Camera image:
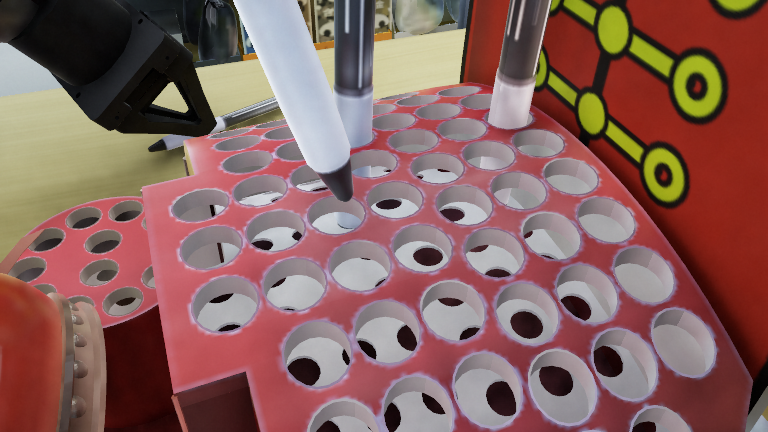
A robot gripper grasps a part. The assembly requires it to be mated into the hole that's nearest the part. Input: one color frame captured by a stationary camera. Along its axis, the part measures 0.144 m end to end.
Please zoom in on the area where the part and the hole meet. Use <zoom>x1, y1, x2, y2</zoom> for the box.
<zoom>230, 90, 430, 290</zoom>
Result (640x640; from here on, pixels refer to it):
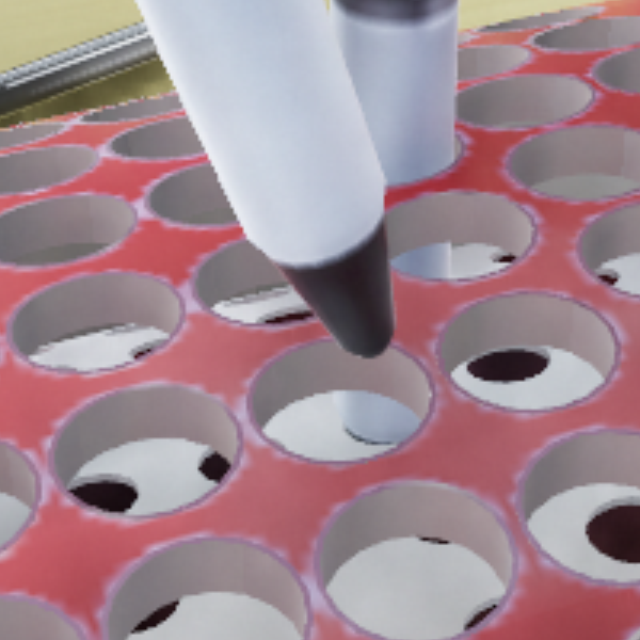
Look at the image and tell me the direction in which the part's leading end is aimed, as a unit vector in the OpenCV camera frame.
[0.26, 0.70, 0.66]
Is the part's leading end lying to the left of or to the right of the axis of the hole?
right
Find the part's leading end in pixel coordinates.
(373, 347)
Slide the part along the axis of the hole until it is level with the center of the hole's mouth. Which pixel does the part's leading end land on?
(374, 379)
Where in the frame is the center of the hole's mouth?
(343, 399)
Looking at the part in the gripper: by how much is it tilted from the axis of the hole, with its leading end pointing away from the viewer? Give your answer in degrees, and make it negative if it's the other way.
0.6
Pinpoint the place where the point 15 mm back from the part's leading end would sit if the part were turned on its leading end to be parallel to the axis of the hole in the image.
(366, 175)
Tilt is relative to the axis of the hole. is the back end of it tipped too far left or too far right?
left
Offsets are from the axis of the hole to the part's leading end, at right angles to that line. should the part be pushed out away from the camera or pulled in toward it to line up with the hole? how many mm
pulled in toward the camera, 2.0 mm
